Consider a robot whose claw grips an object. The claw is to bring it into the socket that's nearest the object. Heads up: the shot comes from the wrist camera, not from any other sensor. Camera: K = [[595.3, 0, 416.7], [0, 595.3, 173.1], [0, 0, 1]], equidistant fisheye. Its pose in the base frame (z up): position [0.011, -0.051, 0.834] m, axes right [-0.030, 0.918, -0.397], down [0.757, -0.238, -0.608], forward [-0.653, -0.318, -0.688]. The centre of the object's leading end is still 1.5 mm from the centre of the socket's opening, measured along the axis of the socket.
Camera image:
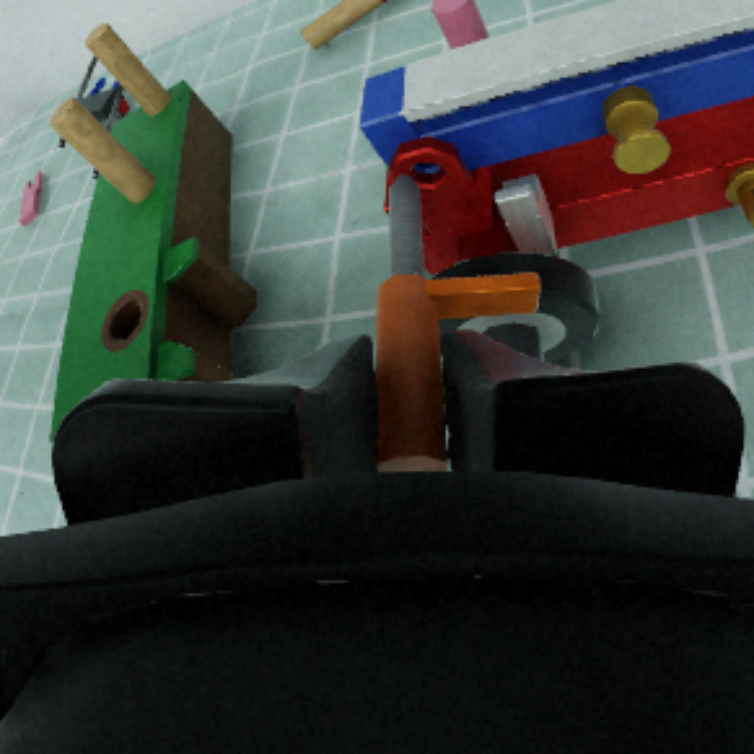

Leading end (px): (404, 180)
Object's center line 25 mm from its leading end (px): (406, 250)
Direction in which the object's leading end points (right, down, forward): [-0.03, -0.66, 0.75]
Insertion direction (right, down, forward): [0.03, -0.76, 0.65]
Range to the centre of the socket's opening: 15.9 cm
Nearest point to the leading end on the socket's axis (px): (426, 180)
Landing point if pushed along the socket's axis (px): (404, 175)
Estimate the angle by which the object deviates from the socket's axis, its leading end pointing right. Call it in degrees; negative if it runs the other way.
-3
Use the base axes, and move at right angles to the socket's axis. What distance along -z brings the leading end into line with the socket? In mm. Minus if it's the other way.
2
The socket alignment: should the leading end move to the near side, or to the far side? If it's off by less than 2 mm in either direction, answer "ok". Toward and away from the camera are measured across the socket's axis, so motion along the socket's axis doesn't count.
ok
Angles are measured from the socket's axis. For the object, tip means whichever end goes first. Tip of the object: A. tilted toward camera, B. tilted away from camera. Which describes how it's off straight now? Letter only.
B
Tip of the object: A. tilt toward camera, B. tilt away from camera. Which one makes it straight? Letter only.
A
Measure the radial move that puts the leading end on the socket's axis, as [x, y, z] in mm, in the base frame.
[0.0, 5.4, -2.2]
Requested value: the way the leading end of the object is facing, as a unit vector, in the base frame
[-0.99, -0.11, -0.10]
